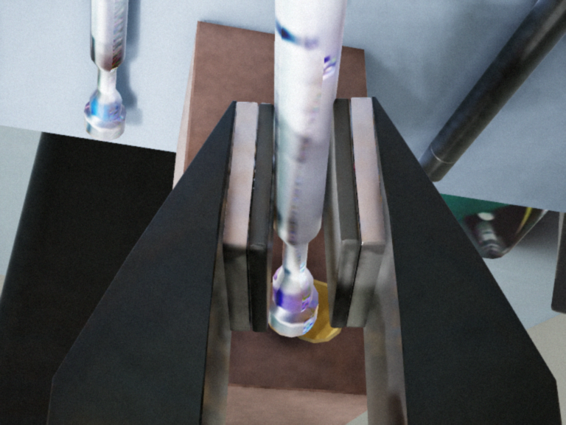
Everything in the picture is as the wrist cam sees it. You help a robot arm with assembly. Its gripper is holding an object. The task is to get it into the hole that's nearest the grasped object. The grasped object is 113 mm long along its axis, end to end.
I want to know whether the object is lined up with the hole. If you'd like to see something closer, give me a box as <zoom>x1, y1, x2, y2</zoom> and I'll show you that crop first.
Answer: <zoom>170, 150, 400, 380</zoom>
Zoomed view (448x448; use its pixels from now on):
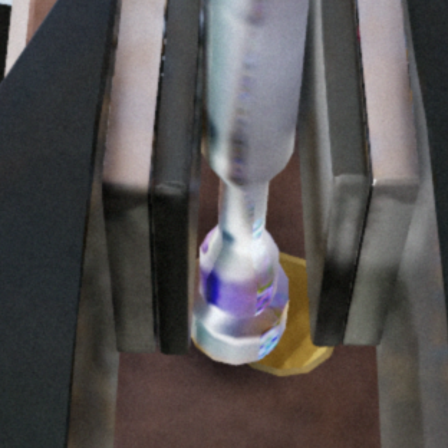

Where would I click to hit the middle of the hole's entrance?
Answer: (279, 312)

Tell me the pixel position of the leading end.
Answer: (235, 317)

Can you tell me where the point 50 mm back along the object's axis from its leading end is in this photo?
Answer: (251, 24)

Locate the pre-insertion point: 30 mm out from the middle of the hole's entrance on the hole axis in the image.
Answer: (368, 195)

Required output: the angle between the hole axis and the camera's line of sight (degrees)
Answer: 26°

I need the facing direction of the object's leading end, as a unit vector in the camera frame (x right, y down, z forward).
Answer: [-0.01, 0.55, 0.83]

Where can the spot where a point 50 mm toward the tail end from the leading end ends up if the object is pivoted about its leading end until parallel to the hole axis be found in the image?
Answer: (400, 79)

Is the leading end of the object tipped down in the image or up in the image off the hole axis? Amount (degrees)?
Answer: down, 5°

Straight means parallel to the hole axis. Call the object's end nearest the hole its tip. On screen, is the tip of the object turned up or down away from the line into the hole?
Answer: down

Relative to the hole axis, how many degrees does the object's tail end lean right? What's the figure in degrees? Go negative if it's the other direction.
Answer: -12

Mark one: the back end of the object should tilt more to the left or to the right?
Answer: right

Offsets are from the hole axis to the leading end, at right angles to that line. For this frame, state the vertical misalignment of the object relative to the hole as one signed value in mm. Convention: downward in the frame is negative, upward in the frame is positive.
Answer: -2.7 mm

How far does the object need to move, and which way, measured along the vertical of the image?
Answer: 2.7 mm toward the top

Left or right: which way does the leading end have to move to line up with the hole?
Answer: right

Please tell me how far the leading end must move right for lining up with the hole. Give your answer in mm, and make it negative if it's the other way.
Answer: 5.9
